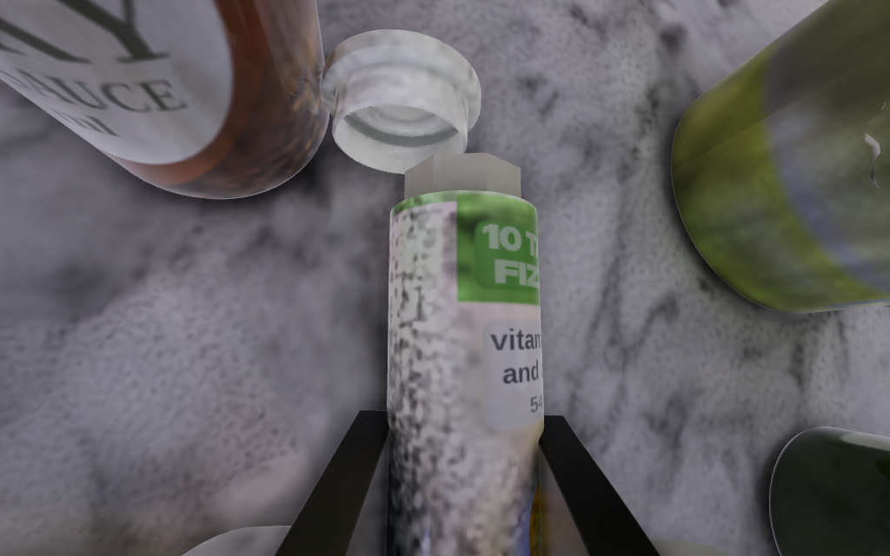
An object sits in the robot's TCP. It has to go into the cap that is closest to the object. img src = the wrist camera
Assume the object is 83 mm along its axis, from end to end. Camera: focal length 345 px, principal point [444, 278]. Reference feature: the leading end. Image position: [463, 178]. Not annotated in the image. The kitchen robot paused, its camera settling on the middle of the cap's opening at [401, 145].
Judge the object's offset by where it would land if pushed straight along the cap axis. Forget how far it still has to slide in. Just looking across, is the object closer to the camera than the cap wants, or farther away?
closer
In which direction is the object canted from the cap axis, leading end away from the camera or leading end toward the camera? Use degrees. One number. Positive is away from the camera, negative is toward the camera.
-1.0
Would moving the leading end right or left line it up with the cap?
left
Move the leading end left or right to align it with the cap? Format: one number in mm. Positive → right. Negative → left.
-13.3
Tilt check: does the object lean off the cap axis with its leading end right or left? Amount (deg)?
1.3 degrees left
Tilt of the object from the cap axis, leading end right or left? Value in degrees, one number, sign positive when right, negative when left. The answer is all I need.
-1.3
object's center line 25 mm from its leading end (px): [463, 300]
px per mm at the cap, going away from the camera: 2.5
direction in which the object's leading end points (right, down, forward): [0.01, -0.99, 0.13]
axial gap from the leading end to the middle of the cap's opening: 8.5 mm
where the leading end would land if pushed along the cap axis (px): [463, 140]
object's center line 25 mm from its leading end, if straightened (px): [460, 300]
